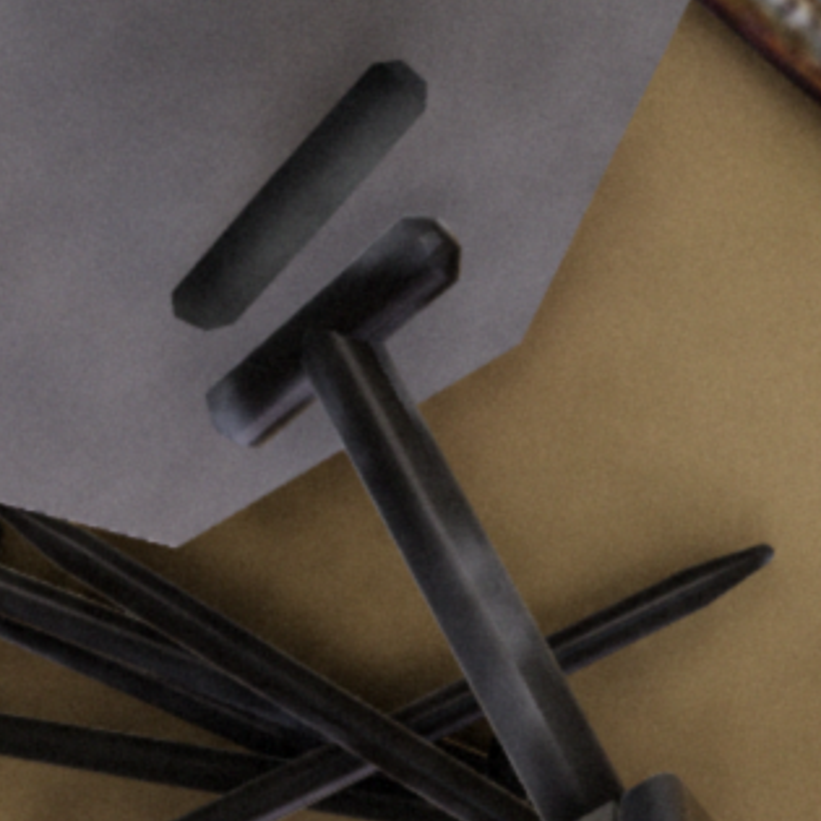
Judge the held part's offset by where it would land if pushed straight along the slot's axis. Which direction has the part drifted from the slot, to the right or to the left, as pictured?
It has drifted to the left.
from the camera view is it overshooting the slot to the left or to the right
to the left
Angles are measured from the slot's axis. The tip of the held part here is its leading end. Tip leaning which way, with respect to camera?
Toward the camera.
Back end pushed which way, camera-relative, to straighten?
Toward the camera.
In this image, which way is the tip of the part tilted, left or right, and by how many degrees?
Right, 11 degrees
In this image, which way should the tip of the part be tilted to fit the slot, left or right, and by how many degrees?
Left, 11 degrees
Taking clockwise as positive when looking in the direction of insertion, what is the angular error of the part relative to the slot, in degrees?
-9°
